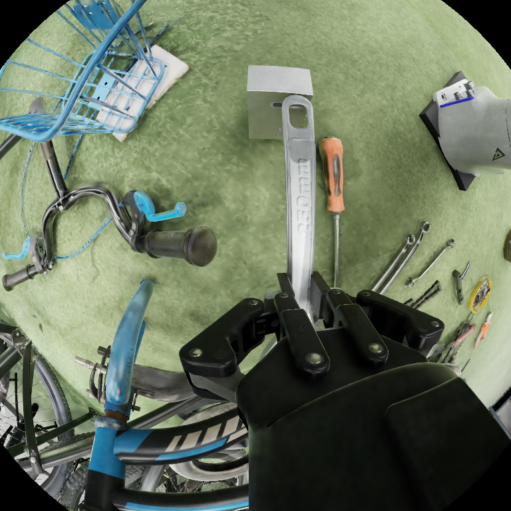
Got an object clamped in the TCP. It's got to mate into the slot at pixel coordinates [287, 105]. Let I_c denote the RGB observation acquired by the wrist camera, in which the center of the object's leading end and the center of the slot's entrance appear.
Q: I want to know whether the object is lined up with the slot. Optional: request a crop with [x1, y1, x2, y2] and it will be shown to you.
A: [210, 20, 390, 200]
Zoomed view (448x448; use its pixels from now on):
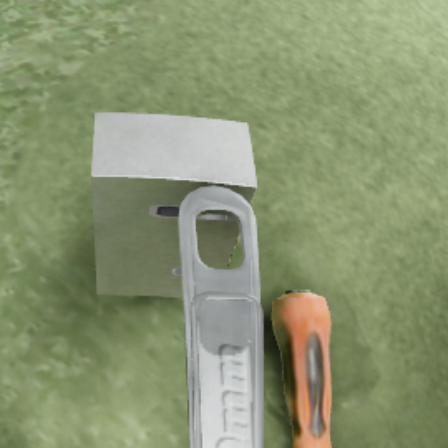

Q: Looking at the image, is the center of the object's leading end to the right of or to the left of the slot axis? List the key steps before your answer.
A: Leading end at (214, 188), slot at (192, 213)
Gap along the axis ≈ 7.0 mm
Pushed straight in, it lands at (213, 173)
Its miss has a component of 23.4 px right
Scale that way ≈ 2.94 px/mm
Offset = 23.4 / 2.94 = 8.0 mm
=> right

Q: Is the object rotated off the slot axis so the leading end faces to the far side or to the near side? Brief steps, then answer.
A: If it were straight, the object would be seen about 48° from end-on
It's seen about 59° from end-on
Its back end leans 59 - 48 = 11° to the far side, so its leading end points to the near side
=> near side

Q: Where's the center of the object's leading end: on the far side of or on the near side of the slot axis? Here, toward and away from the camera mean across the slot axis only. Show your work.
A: Leading end at (214, 188), slot at (192, 213)
Gap along the axis ≈ 7.0 mm
Pushed straight in, it lands at (213, 173)
Its miss has a component of 38.9 px to the near side
Scale that way ≈ 1.79 px/mm
Offset = 38.9 / 1.79 = 21.7 mm
=> near side
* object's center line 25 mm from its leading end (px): (218, 254)
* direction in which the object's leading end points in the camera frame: [-0.01, -0.98, -0.20]
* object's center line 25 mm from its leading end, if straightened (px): (219, 247)
